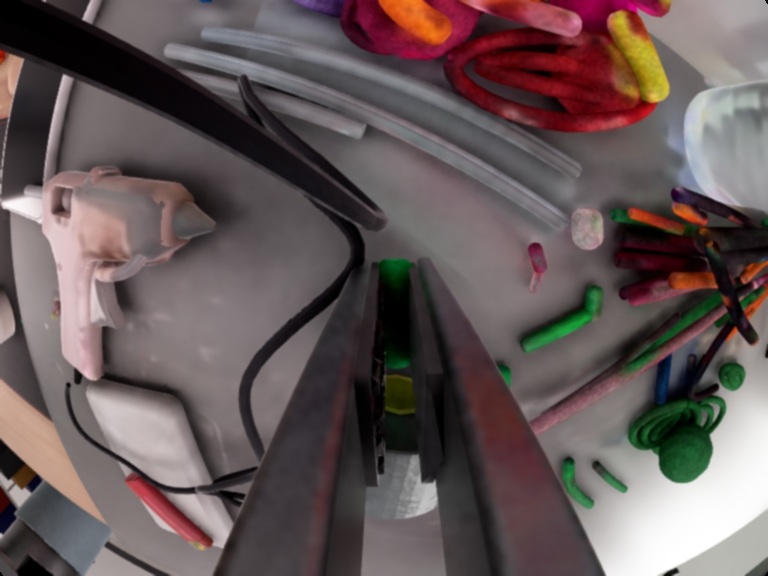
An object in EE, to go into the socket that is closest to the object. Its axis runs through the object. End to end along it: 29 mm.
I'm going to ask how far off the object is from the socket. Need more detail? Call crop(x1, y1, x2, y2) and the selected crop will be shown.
crop(250, 180, 530, 460)
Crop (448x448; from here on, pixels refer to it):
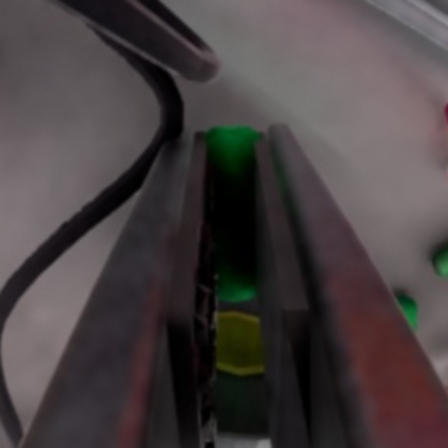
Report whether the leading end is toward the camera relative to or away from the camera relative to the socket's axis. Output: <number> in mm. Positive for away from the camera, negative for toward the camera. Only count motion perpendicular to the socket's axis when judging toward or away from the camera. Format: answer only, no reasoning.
-2.5
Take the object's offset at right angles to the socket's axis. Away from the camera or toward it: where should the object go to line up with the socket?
Away from it
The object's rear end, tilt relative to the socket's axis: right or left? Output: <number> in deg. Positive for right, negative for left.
-10
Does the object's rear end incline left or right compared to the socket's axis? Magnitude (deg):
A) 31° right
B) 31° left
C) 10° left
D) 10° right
C
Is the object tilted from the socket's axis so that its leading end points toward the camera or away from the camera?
toward
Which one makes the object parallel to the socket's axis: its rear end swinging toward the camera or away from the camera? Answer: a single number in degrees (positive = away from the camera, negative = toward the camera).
-6
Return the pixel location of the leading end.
(234, 294)
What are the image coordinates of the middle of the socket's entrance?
(237, 340)
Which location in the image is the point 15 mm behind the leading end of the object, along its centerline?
(232, 210)
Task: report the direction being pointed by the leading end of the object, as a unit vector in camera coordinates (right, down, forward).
[0.03, 0.98, 0.17]
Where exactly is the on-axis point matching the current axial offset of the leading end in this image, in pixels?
(246, 289)
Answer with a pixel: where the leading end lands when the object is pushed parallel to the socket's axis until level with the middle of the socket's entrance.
(226, 346)
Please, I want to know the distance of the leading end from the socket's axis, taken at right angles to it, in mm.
3.1 mm
